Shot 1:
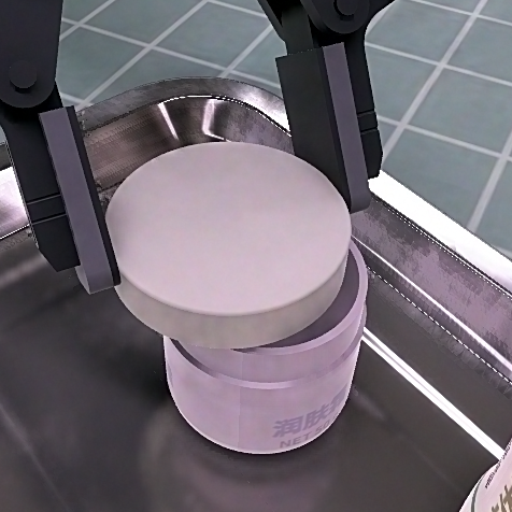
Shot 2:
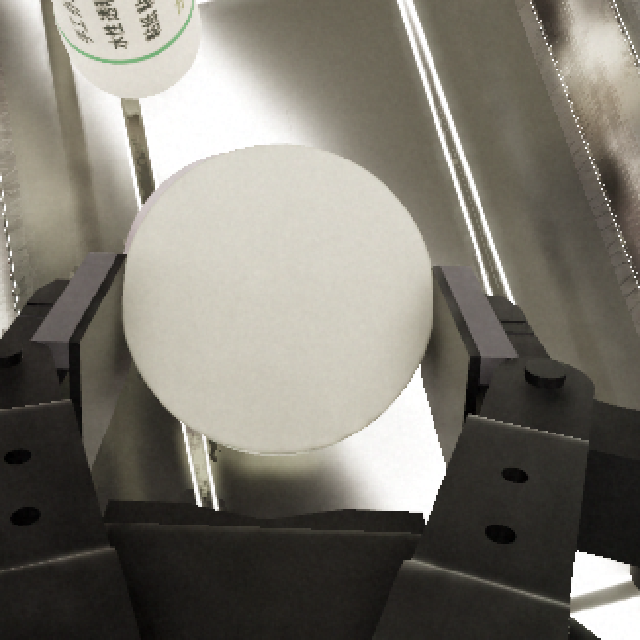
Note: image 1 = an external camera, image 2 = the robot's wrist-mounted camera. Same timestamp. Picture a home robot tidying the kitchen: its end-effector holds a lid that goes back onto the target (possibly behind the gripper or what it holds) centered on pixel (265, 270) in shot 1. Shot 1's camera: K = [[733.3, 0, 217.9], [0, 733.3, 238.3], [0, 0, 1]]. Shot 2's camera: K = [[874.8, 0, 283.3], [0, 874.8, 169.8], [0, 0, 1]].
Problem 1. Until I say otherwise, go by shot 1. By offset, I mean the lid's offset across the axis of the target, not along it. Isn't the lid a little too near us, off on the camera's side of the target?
No

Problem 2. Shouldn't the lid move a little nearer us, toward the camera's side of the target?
Yes

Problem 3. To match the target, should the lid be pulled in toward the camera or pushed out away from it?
Pulled in

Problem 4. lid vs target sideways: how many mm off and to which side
9 mm, left

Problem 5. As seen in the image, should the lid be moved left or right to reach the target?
Right

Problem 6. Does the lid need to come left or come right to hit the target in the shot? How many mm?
Right, 9 mm
